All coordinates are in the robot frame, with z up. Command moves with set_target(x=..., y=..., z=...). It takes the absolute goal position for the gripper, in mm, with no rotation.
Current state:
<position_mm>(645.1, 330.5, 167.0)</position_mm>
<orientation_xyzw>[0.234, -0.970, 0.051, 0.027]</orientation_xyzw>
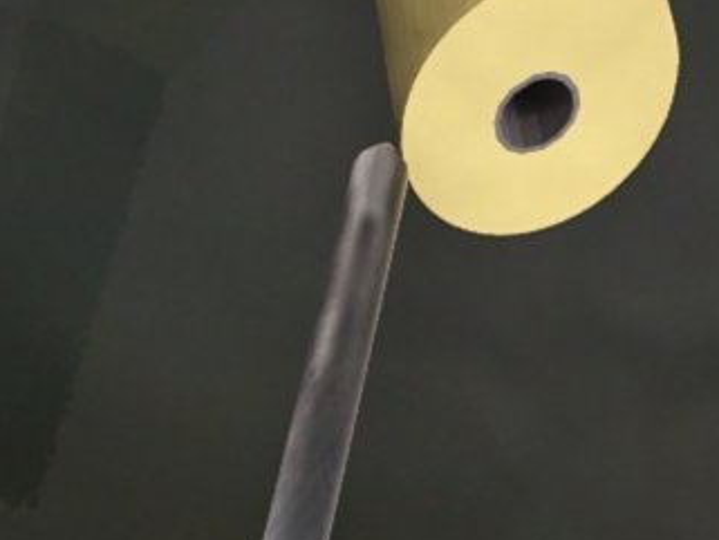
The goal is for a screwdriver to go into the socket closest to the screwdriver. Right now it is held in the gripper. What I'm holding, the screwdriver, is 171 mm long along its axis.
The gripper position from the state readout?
(645.1, 330.5, 167.0)
